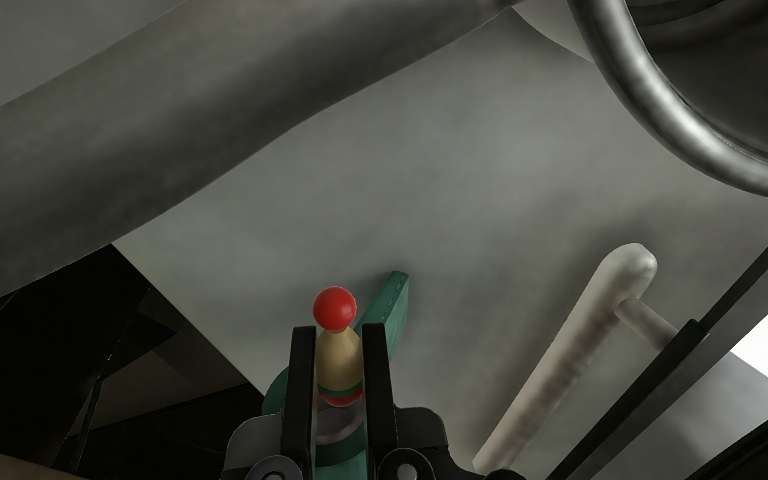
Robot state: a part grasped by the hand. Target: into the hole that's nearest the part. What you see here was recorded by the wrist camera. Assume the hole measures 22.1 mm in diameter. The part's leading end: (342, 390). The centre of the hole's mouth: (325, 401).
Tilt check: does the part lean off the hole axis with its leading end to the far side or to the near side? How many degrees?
near side, 2.1 degrees
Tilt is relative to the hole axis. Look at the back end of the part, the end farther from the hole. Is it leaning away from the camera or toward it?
Away
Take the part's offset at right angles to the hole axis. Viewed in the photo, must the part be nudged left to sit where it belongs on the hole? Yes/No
Yes
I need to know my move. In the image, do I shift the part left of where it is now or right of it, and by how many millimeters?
Left of it, 5.5 mm
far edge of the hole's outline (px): (322, 372)
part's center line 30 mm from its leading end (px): (335, 322)
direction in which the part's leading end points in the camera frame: [0.00, 0.83, 0.56]
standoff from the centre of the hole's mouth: 4.8 mm
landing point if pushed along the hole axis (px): (343, 398)
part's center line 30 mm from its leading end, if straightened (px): (335, 325)
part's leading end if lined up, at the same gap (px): (324, 392)
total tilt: 2.2 degrees
